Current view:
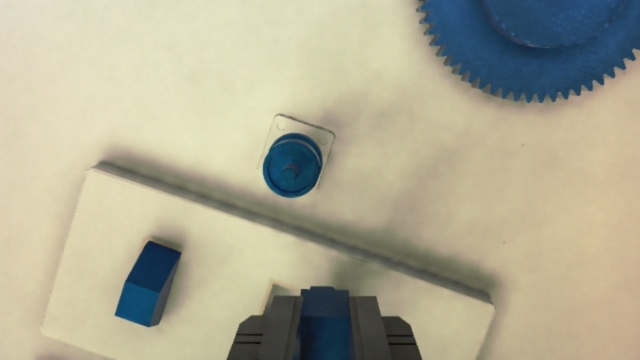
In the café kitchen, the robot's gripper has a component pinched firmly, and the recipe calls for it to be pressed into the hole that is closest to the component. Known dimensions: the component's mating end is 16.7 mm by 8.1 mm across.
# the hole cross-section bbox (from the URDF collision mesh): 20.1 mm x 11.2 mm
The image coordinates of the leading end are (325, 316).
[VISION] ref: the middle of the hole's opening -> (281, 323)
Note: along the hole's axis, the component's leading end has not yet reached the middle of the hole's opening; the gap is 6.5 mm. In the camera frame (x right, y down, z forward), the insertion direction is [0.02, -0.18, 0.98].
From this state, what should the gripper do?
Twist the component 19.1° clockwise, as seen from its tail end. Move the component 11.5 mm to the left and 6.0 mm away from the viewer. Then guide it straight in.
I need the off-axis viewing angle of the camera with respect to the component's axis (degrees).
22.3°
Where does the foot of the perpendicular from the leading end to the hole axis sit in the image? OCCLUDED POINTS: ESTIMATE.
(279, 332)
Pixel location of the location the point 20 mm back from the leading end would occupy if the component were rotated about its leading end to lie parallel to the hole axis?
(324, 349)
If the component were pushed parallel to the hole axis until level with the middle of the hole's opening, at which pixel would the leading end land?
(325, 307)
